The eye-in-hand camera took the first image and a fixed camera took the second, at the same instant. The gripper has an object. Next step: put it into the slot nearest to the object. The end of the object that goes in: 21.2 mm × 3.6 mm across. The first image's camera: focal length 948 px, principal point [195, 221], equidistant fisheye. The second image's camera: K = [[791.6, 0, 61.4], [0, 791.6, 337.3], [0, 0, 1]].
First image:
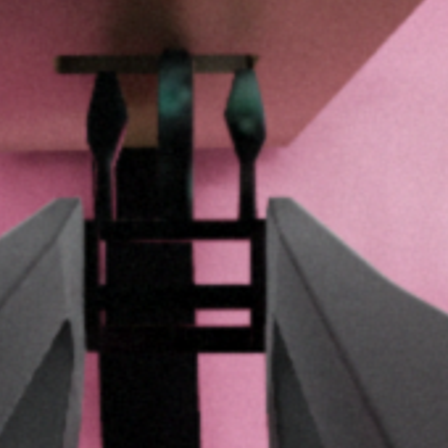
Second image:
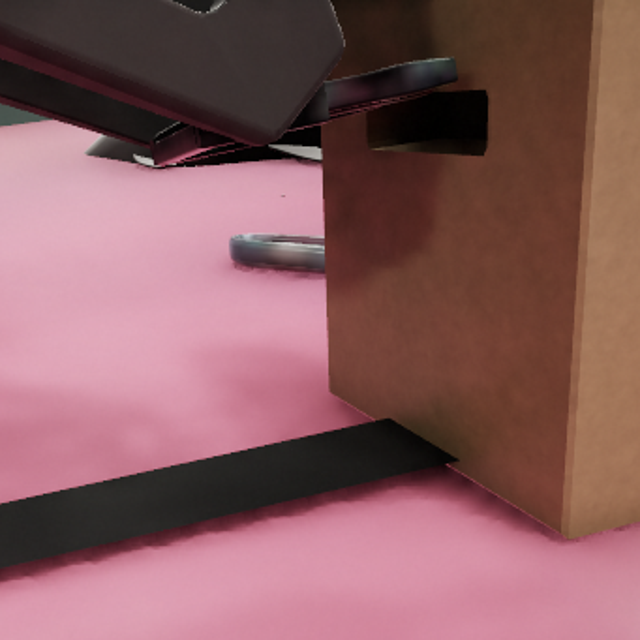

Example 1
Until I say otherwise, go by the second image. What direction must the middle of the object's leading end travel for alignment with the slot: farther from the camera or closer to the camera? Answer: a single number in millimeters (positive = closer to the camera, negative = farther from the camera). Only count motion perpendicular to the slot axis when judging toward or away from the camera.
-2.4
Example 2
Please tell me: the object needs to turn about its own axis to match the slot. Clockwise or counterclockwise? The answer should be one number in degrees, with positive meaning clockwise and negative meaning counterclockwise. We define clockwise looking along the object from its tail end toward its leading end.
9
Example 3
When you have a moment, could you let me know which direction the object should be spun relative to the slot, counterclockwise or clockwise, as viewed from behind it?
Clockwise
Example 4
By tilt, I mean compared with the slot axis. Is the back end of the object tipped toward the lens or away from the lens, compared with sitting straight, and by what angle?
Away from the lens, 2°
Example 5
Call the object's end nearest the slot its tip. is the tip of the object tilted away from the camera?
no
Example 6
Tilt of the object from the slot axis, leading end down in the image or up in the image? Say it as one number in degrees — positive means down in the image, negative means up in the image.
-3
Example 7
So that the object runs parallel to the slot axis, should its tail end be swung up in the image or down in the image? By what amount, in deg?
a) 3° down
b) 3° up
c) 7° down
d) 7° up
b
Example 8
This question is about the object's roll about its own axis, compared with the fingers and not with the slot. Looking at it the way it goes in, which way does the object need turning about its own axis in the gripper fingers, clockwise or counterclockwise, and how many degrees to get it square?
2° clockwise
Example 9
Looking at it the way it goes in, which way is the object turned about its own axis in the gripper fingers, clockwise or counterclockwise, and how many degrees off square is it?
2° counterclockwise
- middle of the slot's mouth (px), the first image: [155, 64]
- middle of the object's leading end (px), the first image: [176, 51]
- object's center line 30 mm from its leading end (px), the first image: [175, 304]
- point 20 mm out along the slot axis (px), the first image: [161, 222]
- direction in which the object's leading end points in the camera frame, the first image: [0.00, -1.00, 0.08]
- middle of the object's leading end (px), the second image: [429, 81]
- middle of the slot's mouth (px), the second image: [420, 123]
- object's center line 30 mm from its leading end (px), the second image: [213, 126]
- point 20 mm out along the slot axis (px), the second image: [284, 143]
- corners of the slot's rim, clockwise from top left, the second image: [366, 95], [488, 89], [486, 156], [367, 149]
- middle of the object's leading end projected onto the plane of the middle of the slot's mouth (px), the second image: [430, 80]
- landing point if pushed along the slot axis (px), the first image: [176, 50]
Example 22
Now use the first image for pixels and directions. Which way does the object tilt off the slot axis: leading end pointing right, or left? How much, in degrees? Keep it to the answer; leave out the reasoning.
right, 2°
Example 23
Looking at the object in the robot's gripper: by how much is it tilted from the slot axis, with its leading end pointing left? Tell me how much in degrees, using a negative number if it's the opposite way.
-2
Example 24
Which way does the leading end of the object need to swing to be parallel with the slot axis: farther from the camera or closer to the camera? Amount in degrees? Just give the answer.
farther, 3°
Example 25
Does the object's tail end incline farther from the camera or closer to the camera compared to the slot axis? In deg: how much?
farther, 3°
